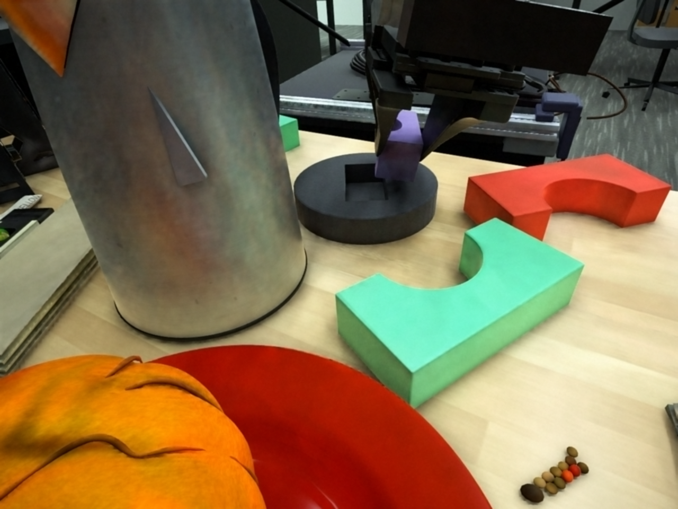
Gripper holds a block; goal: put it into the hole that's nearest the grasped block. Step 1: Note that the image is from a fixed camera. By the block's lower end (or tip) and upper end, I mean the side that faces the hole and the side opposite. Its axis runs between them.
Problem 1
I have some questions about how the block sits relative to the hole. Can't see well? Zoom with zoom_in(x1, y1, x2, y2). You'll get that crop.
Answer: zoom_in(290, 80, 470, 260)
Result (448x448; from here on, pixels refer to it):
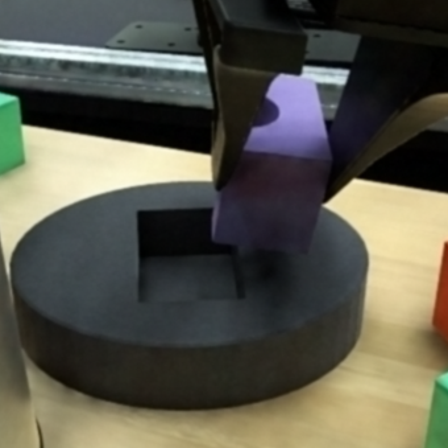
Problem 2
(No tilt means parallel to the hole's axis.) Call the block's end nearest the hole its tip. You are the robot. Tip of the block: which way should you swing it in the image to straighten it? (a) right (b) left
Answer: a
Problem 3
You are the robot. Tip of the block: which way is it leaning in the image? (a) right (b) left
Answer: b
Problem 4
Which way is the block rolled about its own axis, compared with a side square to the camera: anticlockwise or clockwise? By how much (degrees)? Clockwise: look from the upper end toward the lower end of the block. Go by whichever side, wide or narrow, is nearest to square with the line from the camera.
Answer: Anticlockwise, 8.0°
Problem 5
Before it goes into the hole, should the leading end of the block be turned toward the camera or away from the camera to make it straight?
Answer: toward
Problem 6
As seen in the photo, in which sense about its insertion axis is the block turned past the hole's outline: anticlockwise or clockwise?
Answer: clockwise
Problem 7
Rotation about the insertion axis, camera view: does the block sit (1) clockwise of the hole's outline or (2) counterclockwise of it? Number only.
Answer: 1
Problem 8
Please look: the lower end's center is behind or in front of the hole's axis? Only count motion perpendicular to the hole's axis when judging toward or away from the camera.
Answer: Behind
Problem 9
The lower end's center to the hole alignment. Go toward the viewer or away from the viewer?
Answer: Toward
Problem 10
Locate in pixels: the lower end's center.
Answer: [256, 201]
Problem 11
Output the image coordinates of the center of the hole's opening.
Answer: [186, 251]
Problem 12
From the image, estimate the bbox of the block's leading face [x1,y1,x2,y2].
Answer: [210, 154, 309, 255]
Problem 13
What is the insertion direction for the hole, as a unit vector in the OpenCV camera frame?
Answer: [0.05, 0.80, 0.60]
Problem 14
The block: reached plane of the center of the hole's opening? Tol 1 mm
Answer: No
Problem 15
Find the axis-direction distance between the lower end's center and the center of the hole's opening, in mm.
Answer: 15 mm
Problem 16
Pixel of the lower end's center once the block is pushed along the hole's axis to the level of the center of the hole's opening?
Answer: [255, 235]
